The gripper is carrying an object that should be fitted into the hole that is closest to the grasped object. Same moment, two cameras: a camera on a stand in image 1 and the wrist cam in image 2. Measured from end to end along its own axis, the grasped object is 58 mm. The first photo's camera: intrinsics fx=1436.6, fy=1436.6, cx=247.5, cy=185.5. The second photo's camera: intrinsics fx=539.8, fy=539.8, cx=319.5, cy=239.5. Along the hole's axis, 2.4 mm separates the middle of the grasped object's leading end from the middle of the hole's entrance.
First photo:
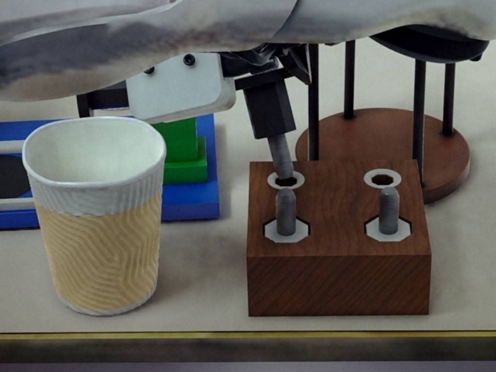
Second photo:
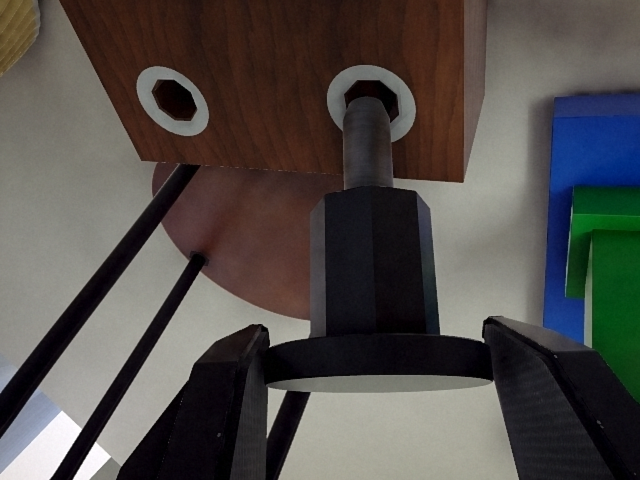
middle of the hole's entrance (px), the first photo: (286, 179)
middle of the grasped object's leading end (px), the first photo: (286, 177)
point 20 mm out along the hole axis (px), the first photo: (285, 147)
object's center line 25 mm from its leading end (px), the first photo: (275, 132)
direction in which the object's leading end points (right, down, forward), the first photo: [0.24, 0.97, 0.09]
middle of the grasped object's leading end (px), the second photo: (365, 105)
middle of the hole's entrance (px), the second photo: (370, 106)
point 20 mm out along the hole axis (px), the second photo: (343, 163)
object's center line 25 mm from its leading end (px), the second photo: (369, 213)
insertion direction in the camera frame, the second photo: [0.32, -0.71, 0.63]
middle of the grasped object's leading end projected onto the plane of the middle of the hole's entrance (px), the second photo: (368, 99)
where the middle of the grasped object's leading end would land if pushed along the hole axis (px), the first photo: (286, 181)

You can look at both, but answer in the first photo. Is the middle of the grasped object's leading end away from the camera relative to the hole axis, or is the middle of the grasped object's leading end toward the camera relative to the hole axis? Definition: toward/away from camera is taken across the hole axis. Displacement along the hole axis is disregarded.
toward

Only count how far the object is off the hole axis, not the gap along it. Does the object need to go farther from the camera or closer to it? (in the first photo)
Farther from the camera, by 2 mm.

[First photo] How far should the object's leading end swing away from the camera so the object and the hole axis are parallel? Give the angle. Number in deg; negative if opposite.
26

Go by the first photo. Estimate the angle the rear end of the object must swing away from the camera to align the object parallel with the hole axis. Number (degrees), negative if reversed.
-26

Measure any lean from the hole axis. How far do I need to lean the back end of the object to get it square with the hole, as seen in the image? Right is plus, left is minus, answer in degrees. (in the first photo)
13°

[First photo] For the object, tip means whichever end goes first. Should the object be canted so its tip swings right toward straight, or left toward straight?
Left

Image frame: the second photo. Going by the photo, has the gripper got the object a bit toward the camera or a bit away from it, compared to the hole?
A bit toward the camera, 2 mm.

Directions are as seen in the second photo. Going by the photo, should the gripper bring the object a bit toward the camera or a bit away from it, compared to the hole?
A bit away from the camera, 2 mm.

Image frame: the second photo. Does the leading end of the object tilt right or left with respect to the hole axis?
left

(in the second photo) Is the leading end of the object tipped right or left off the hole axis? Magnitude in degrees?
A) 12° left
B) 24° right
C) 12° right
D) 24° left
D
